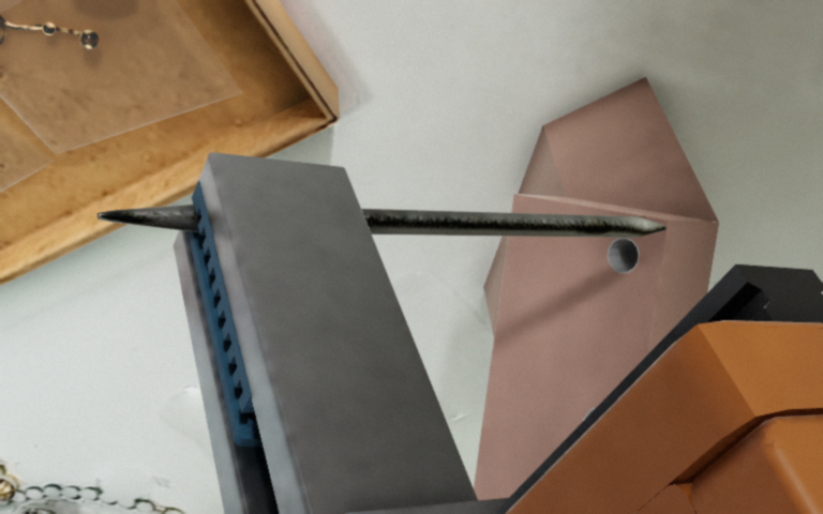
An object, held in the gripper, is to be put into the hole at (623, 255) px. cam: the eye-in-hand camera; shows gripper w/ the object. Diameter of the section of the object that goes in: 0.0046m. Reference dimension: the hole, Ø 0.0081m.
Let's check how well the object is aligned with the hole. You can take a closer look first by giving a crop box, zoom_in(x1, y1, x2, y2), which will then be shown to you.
zoom_in(573, 110, 823, 360)
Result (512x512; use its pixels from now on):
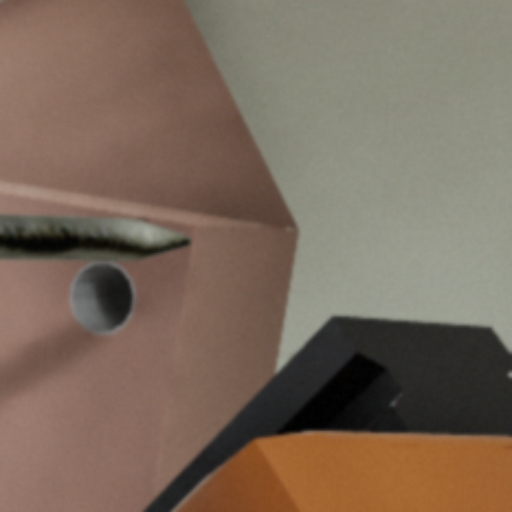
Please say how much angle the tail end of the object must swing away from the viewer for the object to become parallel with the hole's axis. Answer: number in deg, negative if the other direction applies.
-12.1
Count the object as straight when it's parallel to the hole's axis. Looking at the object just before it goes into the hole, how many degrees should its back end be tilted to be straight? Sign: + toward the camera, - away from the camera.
+12.1°
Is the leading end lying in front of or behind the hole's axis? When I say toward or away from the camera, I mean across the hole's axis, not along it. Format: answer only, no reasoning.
in front
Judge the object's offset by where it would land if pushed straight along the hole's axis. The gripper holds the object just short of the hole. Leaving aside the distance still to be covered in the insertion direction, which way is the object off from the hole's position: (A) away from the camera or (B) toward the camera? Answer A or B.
B
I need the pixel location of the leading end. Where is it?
[188, 241]
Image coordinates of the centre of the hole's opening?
[102, 297]
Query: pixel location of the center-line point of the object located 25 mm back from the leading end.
[16, 237]
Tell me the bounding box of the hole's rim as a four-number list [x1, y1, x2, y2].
[72, 263, 132, 331]
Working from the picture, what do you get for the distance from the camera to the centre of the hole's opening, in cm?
23.3 cm
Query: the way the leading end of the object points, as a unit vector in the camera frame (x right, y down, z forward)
[0.84, 0.00, 0.55]
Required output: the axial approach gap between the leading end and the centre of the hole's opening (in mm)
9.3 mm
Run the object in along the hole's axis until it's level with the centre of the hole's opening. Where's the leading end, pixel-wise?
[231, 242]
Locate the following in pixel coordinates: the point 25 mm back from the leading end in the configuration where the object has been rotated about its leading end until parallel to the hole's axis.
[57, 236]
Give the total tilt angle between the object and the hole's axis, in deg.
12.1 degrees
